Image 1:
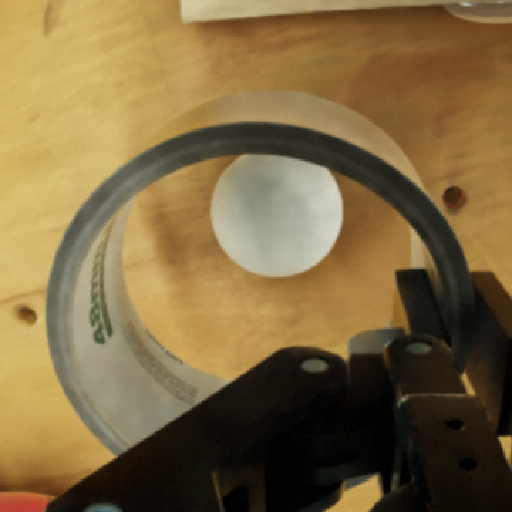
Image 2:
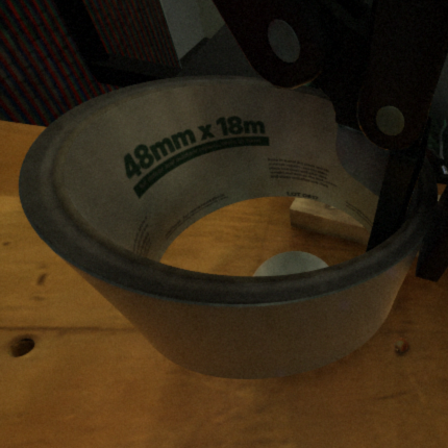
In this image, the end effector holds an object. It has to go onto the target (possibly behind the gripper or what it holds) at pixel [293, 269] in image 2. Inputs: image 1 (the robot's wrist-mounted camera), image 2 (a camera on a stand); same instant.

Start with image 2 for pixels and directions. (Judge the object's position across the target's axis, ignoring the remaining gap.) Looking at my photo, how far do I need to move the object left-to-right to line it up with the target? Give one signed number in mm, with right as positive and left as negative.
+3.9 mm
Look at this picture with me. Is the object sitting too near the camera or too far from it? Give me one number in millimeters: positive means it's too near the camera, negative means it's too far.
+2.5 mm
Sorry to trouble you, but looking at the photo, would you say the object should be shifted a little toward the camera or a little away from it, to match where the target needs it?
away
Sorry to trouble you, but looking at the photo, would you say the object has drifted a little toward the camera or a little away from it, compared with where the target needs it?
toward
